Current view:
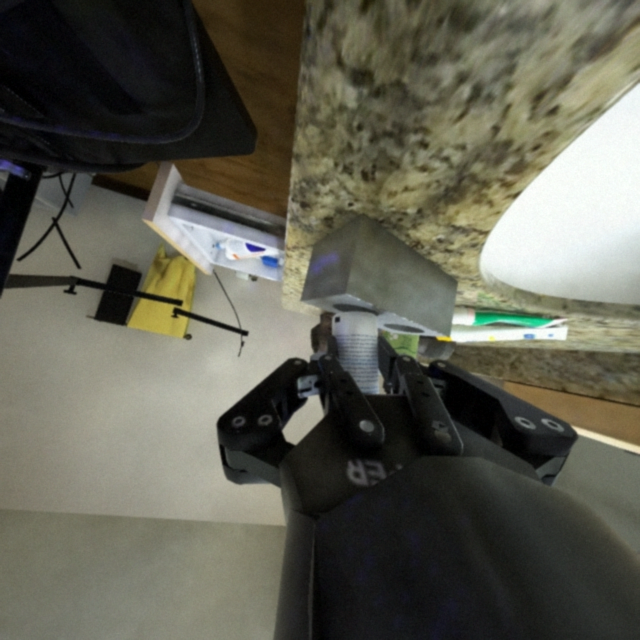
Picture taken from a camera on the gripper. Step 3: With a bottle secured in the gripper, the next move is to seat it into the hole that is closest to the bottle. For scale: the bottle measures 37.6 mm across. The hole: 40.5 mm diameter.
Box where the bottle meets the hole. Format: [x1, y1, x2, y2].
[280, 280, 410, 410]
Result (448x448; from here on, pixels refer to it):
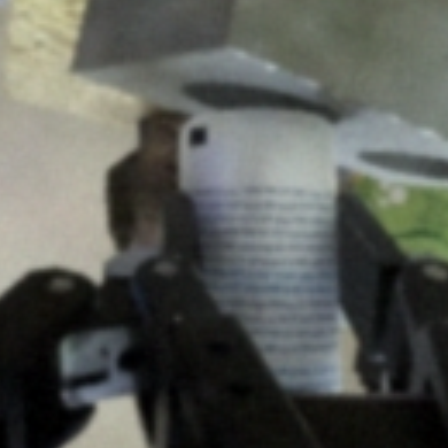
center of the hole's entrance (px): (259, 105)
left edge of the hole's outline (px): (181, 90)
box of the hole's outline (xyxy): [181, 82, 340, 126]
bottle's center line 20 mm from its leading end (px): (256, 201)
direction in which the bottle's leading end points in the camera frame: [0.02, -0.99, 0.17]
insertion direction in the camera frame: [0.22, -0.97, 0.12]
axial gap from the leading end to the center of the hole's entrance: 0.5 cm
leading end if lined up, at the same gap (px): (255, 123)
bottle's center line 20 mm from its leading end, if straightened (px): (239, 199)
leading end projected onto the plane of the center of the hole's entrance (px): (259, 103)

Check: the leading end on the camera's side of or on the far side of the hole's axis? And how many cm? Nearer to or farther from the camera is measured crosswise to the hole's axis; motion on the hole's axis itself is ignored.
Unclear from this view: probably between 1.4 cm to the camera's side and 0.4 cm to the far side. I'd look again from closer, or from another side.
